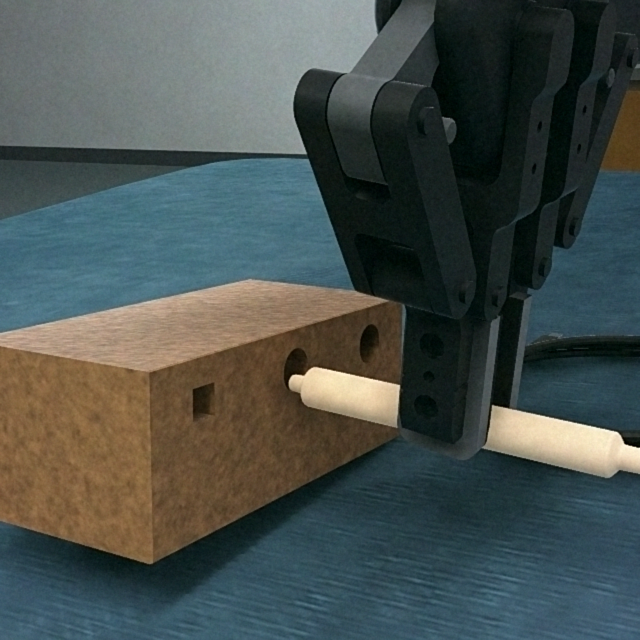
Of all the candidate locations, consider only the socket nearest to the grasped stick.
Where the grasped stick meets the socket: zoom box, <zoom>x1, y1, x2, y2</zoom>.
<zoom>230, 290, 410, 470</zoom>
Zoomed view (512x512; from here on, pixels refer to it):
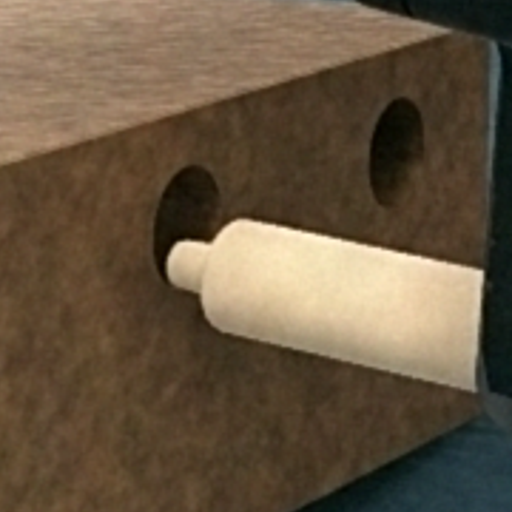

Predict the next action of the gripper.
Tilt the grasped stick's rear end 3° toward the top of the picture, pivoting on its leading end. Move the grasped stick 4 mm toward the top of the picture and 6 mm to the far side. Then push it straight in.
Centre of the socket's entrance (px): (187, 227)
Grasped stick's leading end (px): (175, 262)
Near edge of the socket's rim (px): (153, 221)
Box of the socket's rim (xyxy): [152, 164, 221, 290]
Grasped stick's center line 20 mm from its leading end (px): (351, 302)
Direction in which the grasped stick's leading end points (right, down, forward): [-0.84, -0.16, 0.52]
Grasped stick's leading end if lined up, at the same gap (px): (210, 231)
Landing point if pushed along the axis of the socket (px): (152, 258)
